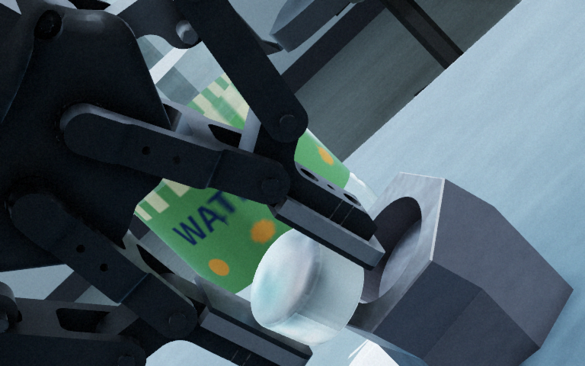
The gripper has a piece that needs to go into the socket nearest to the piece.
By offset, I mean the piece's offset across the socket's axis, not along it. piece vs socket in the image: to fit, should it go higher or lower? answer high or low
high
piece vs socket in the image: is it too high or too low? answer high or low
low
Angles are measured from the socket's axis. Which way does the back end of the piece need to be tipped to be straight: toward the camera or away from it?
The back end needs to be tipped away from the camera.
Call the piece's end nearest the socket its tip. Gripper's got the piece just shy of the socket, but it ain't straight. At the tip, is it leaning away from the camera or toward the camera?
Away
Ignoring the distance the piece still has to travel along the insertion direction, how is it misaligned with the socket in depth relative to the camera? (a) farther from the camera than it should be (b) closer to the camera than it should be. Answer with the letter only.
b
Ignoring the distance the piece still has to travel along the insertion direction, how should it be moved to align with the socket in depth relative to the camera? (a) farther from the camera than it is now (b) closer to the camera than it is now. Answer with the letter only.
a
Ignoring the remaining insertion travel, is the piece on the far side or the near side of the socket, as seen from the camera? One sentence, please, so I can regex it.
It is on the near side.
